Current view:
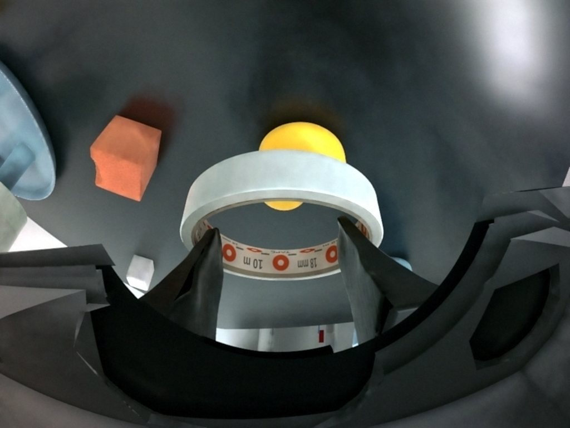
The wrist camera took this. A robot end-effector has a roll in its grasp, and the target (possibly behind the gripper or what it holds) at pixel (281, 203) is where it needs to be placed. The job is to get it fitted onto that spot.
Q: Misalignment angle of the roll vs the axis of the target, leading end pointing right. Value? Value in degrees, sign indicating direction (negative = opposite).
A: -4
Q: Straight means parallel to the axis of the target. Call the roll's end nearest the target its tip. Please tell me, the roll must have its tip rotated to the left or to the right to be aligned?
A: To the right.
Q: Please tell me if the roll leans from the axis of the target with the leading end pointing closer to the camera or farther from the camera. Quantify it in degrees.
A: 5° closer
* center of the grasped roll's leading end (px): (282, 215)
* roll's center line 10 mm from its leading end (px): (281, 234)
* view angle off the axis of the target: 50°
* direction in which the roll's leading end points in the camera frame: [0.00, -0.85, 0.53]
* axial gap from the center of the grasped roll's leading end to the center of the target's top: 8 mm
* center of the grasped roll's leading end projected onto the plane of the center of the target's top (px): (283, 203)
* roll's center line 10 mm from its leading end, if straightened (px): (280, 233)
